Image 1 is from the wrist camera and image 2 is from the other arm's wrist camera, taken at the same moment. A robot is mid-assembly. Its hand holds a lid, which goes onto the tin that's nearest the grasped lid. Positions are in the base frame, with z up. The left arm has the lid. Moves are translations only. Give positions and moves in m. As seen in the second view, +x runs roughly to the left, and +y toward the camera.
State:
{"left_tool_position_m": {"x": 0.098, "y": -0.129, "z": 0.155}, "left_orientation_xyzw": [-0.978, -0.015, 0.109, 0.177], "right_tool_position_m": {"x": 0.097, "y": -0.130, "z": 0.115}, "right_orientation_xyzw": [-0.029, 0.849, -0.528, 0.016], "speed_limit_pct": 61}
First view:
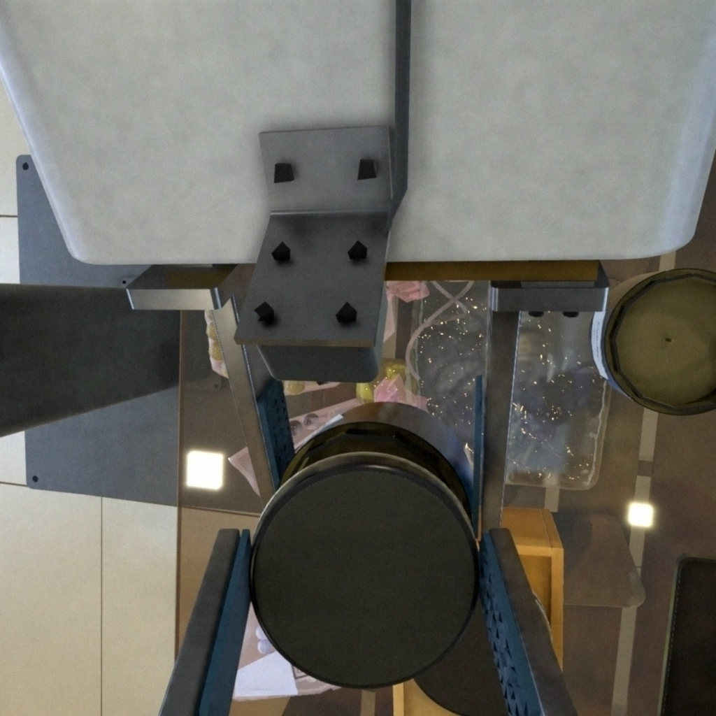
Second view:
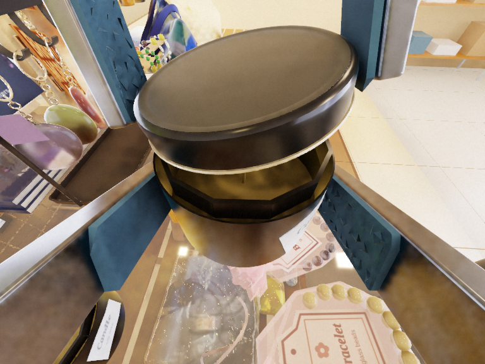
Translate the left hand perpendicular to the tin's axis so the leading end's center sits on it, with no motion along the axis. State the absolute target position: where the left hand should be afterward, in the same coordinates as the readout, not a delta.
{"x": 0.097, "y": -0.121, "z": 0.155}
